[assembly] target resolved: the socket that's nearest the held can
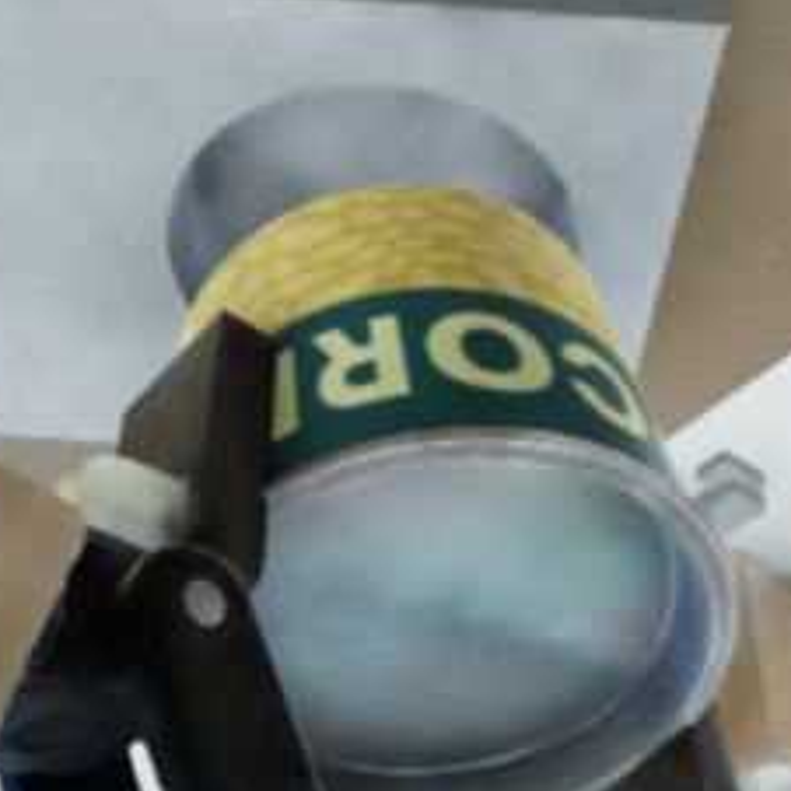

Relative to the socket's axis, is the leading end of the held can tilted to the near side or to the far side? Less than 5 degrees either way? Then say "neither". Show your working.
Leading end at [395, 372]
50 mm back along its center line: [441, 628]
If it were straight, that would be at [379, 675]
The difference has a component of 41.7 px to the near side
At about 4.66 px/mm, that's 41.7 / 4.66 = 8.9 mm
Its rear end leans asin(8.9 / 50) = 10° that way, so its leading end points to the far side
Final answer: far side
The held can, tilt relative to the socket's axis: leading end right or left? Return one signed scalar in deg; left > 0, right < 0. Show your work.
Leading end at [395, 372]
50 mm back along its center line: [441, 628]
If it were straight, that would be at [379, 675]
The difference has a component of 56.9 px right
At about 8.53 px/mm, that's 56.9 / 8.53 = 6.7 mm
Its rear end leans asin(6.7 / 50) = 8° that way, so its leading end points left
Final answer: +8
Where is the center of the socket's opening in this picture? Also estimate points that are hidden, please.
[373, 258]
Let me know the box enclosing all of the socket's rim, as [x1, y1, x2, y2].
[166, 84, 580, 397]
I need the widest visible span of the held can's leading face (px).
430 px
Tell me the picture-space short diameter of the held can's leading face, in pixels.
345 px
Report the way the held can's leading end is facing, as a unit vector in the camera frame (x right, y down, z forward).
[-0.11, -0.52, 0.85]
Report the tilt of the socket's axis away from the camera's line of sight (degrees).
41 degrees
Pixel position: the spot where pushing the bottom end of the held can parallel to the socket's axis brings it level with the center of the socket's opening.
[401, 260]
